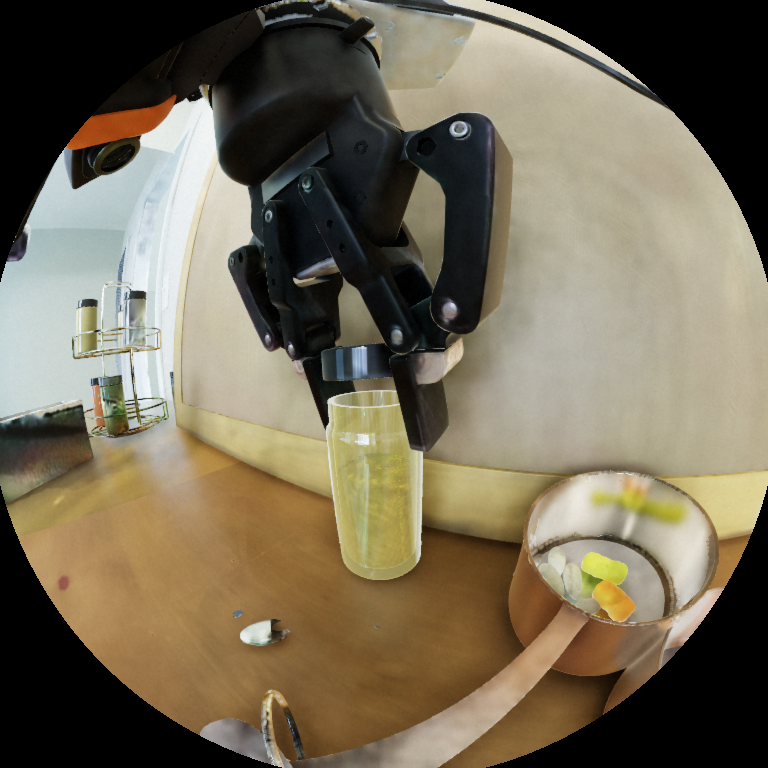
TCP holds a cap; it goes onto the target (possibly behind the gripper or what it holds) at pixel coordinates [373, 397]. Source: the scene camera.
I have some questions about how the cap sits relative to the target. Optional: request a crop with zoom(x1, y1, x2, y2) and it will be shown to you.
zoom(280, 300, 430, 450)
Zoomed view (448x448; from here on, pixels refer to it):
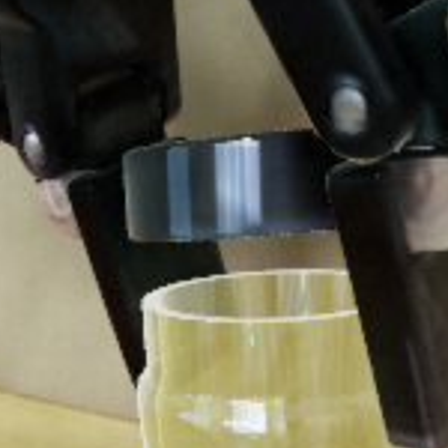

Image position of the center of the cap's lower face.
(284, 225)

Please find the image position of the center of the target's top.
(278, 292)

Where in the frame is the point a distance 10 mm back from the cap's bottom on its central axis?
(279, 155)

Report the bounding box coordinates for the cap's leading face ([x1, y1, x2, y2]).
[128, 213, 439, 241]

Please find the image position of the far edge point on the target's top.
(278, 270)

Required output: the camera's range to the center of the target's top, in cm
11.6 cm

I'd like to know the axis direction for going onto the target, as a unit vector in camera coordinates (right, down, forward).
[0.04, 0.99, 0.14]

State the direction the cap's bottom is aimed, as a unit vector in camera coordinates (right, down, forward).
[0.07, 0.99, 0.08]

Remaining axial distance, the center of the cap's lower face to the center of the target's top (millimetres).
9 mm

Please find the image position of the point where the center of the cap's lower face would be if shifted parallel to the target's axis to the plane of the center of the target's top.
(287, 289)

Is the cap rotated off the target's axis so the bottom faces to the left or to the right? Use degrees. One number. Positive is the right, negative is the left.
2

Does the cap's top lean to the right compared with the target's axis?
No

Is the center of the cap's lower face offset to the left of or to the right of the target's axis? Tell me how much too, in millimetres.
Right, 1 mm

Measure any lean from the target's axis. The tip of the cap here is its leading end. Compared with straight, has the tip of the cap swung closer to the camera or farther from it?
closer

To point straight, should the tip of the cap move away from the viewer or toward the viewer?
away

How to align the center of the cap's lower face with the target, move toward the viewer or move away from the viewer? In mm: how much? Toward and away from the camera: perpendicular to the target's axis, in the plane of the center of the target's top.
Can't tell exactly from this view: somewhere between 8 mm toward and 2 mm away. A closer look or another angle would help.
